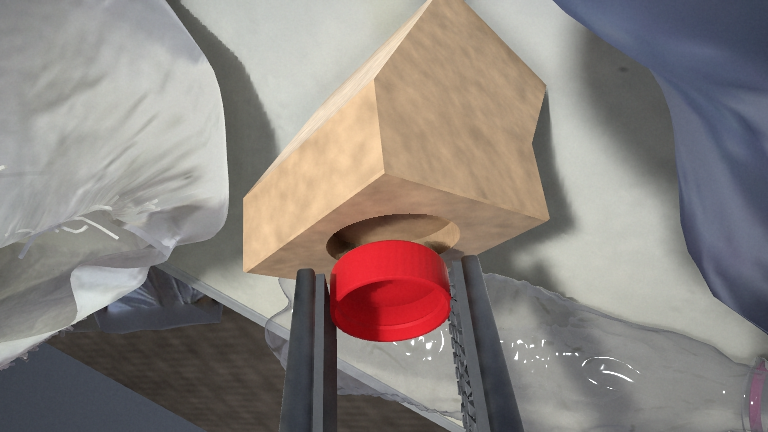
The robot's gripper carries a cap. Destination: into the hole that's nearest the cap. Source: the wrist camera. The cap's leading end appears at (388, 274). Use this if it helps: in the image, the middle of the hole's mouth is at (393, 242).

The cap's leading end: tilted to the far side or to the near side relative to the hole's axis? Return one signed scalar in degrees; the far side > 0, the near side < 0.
16

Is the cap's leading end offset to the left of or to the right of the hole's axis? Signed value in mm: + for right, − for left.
-2.2

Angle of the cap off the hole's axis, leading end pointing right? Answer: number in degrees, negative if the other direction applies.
1

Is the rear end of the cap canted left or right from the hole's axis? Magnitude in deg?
1 degree left
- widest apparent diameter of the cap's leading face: 117 px
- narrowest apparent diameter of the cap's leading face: 68 px
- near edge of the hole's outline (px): (390, 214)
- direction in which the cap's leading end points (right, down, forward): [-0.06, -0.75, 0.66]
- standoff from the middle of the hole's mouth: 8.8 mm
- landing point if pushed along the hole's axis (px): (385, 242)
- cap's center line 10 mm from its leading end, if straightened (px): (392, 311)
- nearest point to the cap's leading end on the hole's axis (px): (397, 274)
